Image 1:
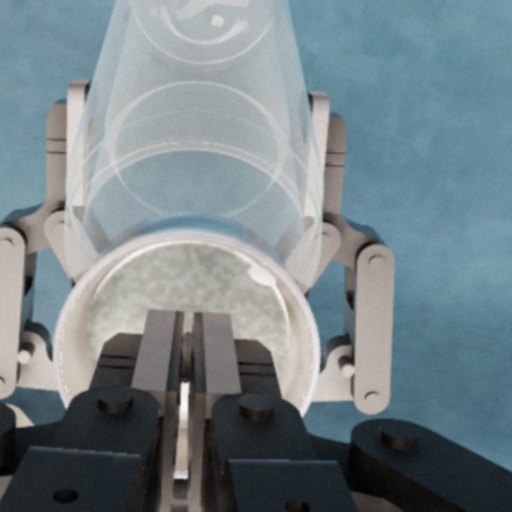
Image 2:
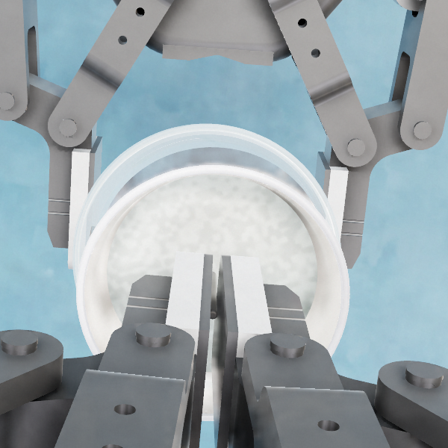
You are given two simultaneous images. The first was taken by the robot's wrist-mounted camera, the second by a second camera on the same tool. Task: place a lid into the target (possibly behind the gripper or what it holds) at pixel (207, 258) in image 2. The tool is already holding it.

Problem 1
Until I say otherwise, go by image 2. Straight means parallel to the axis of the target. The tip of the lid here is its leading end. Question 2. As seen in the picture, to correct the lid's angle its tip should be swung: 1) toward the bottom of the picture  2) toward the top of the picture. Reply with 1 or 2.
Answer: 1
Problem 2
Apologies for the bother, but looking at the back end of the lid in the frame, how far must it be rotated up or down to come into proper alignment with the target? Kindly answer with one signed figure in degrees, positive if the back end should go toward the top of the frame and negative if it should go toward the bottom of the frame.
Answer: +19°
